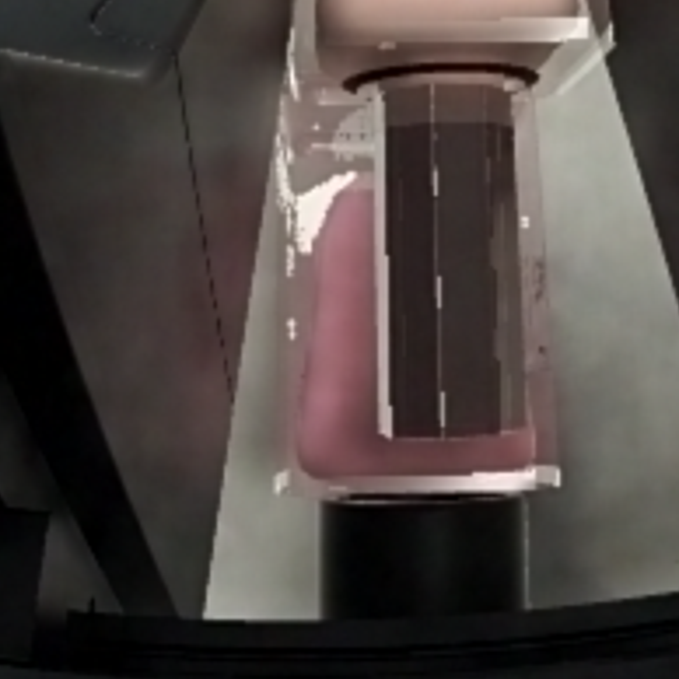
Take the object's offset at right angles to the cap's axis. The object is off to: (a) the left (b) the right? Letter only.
b
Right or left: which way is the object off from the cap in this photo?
It's off to the right.
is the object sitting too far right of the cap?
yes
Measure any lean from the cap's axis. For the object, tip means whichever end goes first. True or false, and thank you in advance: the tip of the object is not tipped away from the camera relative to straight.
False
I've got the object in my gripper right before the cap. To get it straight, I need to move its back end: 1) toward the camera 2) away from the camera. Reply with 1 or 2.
2
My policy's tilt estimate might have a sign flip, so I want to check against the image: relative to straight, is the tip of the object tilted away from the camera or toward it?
The tip is tilted away from the camera.
